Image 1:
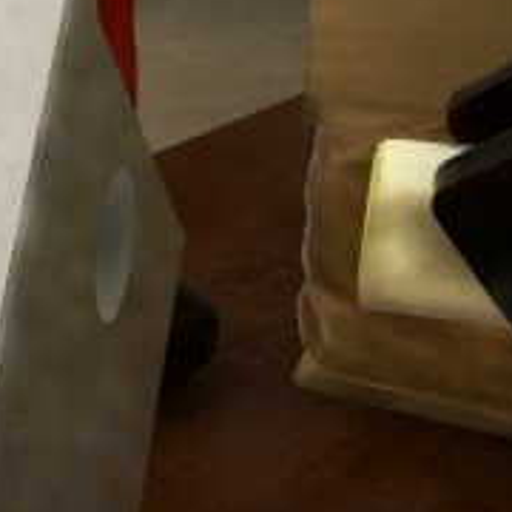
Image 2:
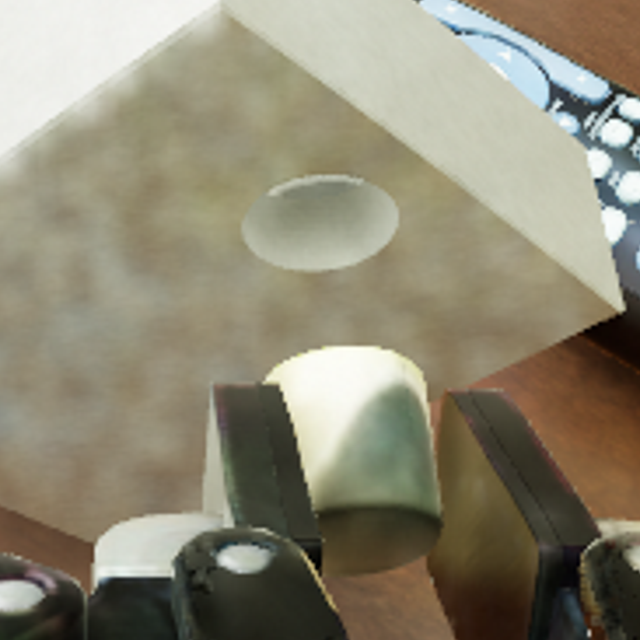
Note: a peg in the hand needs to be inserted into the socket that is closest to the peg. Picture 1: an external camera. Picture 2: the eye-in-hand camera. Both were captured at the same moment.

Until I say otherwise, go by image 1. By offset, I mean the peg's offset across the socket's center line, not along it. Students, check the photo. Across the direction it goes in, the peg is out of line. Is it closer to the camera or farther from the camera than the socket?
Closer
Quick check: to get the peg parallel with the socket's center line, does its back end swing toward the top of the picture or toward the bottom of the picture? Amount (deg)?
Up, 1.2°
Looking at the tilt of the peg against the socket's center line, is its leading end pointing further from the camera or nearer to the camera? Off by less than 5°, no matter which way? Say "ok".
ok
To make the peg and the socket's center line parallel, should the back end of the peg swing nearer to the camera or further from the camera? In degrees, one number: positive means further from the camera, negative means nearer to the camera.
-0.7
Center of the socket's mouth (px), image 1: (116, 245)
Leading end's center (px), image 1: (365, 222)
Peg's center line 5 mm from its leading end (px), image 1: (417, 228)
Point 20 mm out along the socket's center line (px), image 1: (290, 264)
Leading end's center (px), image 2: (340, 384)
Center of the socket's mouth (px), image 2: (320, 224)
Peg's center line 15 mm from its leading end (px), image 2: (354, 505)
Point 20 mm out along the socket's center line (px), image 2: (337, 361)
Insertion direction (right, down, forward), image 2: [-0.02, -0.90, 0.44]
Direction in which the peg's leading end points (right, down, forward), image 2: [-0.02, -0.91, 0.42]
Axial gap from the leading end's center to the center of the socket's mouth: 27.3 mm
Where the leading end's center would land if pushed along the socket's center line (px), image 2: (316, 191)
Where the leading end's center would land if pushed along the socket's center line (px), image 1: (113, 200)
